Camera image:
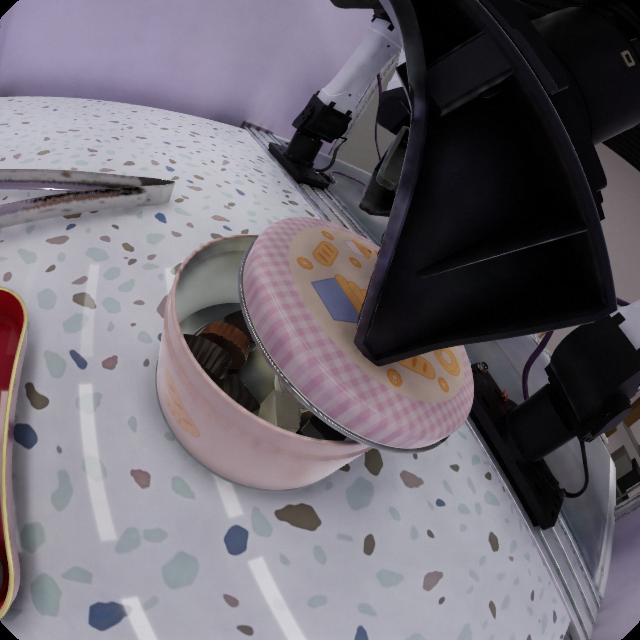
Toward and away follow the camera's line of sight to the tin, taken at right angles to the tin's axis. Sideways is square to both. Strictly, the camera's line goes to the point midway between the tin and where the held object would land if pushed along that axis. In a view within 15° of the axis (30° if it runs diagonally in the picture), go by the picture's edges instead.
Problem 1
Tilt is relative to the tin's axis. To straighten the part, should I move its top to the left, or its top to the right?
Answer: Top to the left
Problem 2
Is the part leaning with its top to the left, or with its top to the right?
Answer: Top to the right
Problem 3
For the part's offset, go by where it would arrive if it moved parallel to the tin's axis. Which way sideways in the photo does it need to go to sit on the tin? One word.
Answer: left
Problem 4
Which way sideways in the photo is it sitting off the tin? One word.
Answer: right
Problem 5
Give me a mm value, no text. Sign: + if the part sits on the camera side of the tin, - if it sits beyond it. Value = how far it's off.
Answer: -13.1
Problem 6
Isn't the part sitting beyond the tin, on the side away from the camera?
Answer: Yes
